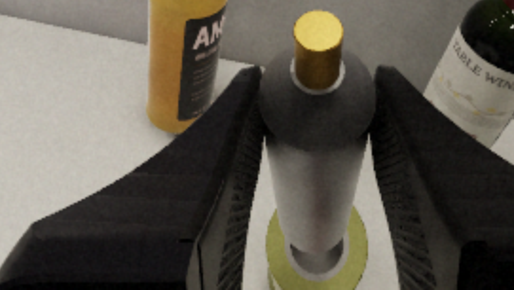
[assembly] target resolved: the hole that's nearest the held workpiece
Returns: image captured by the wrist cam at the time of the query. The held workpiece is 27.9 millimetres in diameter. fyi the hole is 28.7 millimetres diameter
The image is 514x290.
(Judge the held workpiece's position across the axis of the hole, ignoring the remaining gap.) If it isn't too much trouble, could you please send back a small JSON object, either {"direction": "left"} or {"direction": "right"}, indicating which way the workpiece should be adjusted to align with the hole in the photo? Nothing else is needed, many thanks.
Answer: {"direction": "right"}
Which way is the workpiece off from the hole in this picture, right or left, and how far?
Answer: Left, 4 mm
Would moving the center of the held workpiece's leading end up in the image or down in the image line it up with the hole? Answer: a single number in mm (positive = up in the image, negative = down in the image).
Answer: +7
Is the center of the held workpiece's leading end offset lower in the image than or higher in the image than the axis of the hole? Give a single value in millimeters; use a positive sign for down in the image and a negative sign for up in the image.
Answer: +7
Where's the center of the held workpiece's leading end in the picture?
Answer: x=313, y=212
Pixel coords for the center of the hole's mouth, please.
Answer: x=316, y=241
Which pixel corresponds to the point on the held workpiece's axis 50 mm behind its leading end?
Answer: x=314, y=166
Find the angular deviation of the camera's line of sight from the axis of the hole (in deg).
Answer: 12 degrees
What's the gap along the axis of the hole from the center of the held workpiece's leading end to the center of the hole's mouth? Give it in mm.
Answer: Hard to tell when looking along the axis: about 68 to 97 mm. A side view would help.
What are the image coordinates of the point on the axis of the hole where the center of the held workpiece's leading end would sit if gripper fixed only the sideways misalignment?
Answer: x=321, y=193
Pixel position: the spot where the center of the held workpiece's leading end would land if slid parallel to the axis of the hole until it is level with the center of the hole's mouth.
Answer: x=310, y=256
